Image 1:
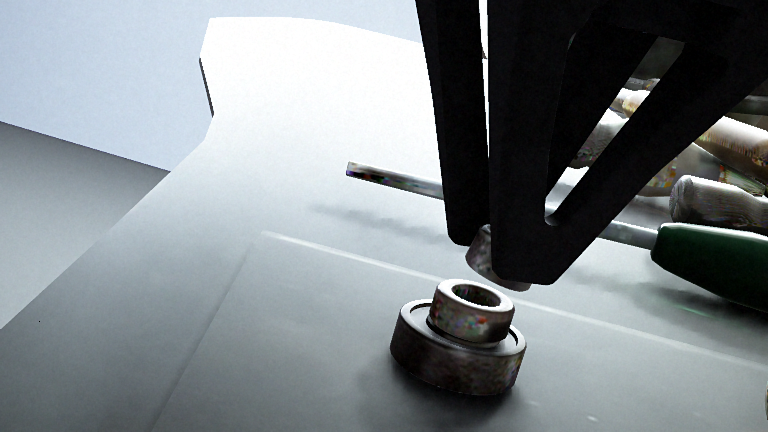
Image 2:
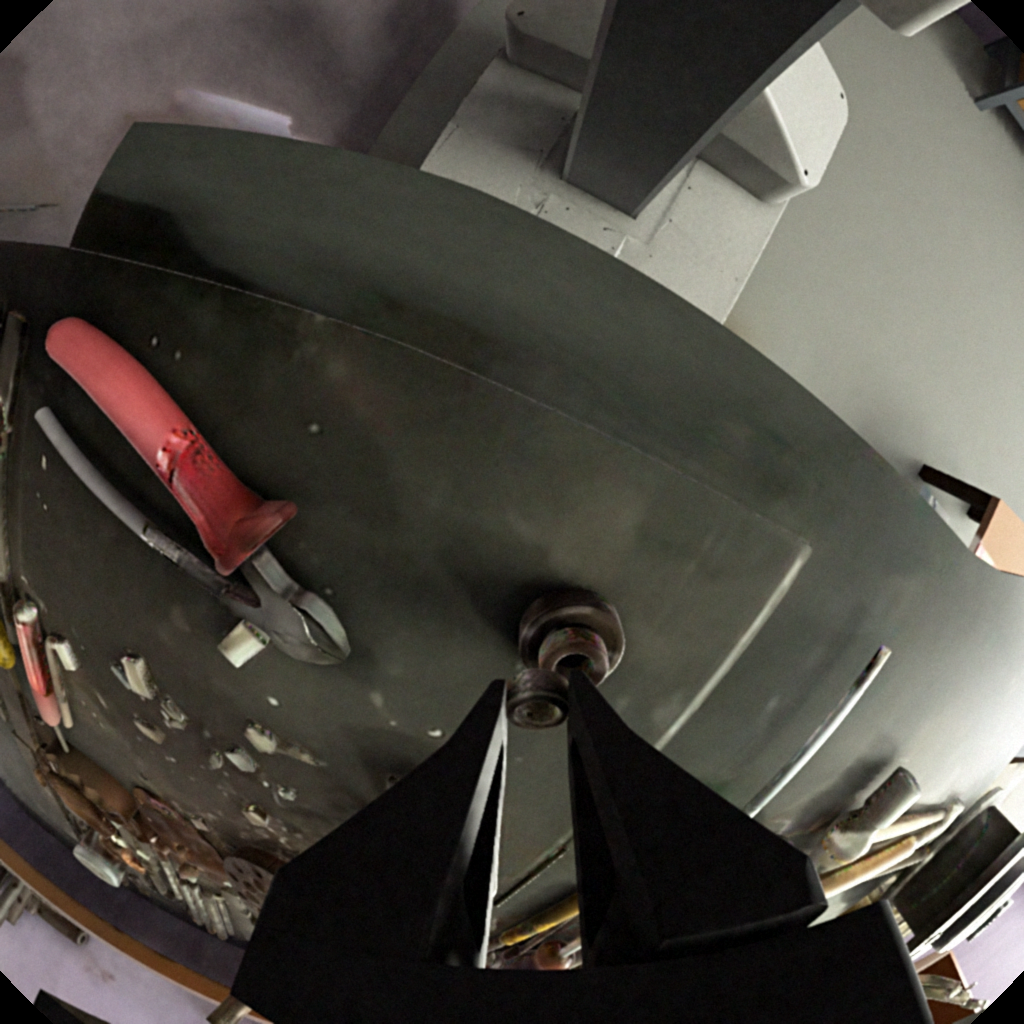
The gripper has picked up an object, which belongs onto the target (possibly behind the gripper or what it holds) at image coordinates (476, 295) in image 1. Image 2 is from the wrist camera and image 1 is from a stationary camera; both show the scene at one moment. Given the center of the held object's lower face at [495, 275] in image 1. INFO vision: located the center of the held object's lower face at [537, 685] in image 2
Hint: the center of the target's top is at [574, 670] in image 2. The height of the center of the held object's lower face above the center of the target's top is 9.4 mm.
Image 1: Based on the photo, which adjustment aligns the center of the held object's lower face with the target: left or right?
left

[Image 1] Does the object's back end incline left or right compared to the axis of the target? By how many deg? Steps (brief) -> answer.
Leading end at [495, 275]
10 mm back along its center line: [515, 236]
If it were straight, that would be at [508, 234]
The difference has a component of 8.2 px right
At about 4.58 px/mm, that's 8.2 / 4.58 = 1.8 mm
Its back end leans asin(1.8 / 10) = 10° that way, so its leading end points left
Answer: right, 10°

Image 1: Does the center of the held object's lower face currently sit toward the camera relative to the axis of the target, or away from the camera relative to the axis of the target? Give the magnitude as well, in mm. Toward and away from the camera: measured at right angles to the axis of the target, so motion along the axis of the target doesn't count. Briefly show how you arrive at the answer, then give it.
Image 1: leading end at [495, 275], target at [476, 295]
Image 2: leading end at [537, 685], target at [574, 670]
Let g be the gap along the axis, d the offset away from image 1's camera, and s the offset to the right in image 1
s ≈ 2.8 mm
In image 1 it looks 5.4 mm out along the axis: 0.94 g + 0.33 d = 5.4
In image 2 it looks -9.8 mm across the axis (right is positive): 0.77 d - 0.64 s = -9.8
Solving: g = 9.4 mm, d = -10.4 mm
Answer: toward, 10.4 mm

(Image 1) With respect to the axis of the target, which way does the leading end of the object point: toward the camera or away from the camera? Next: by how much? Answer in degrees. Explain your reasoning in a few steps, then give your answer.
If it were straight, the object would be seen about 72° from end-on
It's seen about 77° from end-on
Its back end leans 77 - 72 = 5° away from the camera, so its leading end points toward the camera
Answer: toward, 5°
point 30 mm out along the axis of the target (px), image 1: [512, 174]
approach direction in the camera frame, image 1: [-0.25, 0.92, 0.30]
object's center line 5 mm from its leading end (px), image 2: [537, 702]
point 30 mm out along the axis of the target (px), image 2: [585, 754]
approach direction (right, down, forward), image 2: [0.02, -0.35, 0.94]
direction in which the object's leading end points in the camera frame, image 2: [0.04, -0.53, 0.85]
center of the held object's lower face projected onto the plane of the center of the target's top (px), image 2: [536, 663]
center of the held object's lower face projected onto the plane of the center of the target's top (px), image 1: [483, 313]
